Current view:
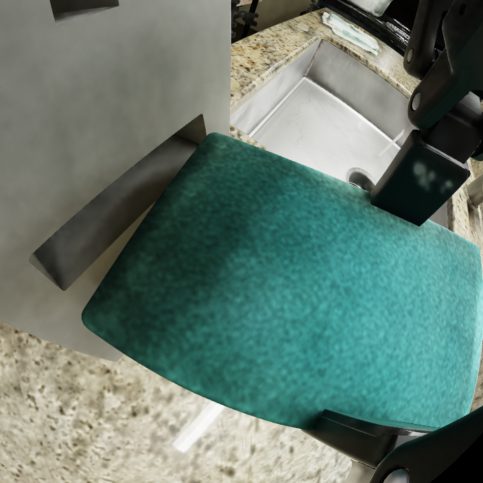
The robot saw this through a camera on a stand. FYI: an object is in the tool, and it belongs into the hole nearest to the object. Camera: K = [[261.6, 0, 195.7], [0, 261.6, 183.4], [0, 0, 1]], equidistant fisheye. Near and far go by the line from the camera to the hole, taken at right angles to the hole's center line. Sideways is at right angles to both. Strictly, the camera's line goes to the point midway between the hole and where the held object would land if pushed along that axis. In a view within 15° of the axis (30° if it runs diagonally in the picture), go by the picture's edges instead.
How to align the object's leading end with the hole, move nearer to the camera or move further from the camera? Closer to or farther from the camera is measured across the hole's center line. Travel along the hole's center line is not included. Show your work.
Leading end at [157, 219], hole at [138, 190]
Gap along the axis ≈ 9.4 mm
Pushed straight in, it lands at [135, 204]
Its miss has a component of 5.0 px further from the camera
Scale that way ≈ 1.88 px/mm
Offset = 5.0 / 1.88 = 2.7 mm
Answer: Nearer
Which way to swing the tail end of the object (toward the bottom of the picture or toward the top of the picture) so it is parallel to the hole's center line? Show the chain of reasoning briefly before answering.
Leading end at [157, 219]
50 mm back along its center line: [316, 287]
If it were straight, that would be at [313, 310]
The difference has a component of 21.6 px toward the top of the picture
At about 3.83 px/mm, that's 21.6 / 3.83 = 5.6 mm
Its tail end leans asin(5.6 / 50) = 6° that way, so its leading end points toward the bottom of the picture
Answer: Down
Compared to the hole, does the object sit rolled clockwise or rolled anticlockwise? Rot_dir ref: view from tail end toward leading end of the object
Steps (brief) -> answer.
Across its leading end, its midline runs from [90, 320] to [207, 144]
Matched to the hole, that would run from [88, 319] to [207, 147]
So it's rolled about 3° anticlockwise
Answer: Anticlockwise
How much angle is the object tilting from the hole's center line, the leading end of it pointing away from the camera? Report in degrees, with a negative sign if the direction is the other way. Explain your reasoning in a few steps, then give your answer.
If it were straight, the object would be seen about 61° from end-on
It's seen about 70° from end-on
Its tail end leans 70 - 61 = 9° further from the camera, so its leading end points nearer to the camera
Answer: -9
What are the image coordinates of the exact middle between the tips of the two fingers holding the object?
[362, 315]
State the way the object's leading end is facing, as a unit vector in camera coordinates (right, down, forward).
[-0.89, -0.37, 0.26]
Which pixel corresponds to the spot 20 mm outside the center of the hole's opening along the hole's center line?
[189, 222]
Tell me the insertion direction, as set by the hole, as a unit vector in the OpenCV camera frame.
[-0.80, -0.41, 0.43]
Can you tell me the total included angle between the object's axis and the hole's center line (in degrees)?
12°
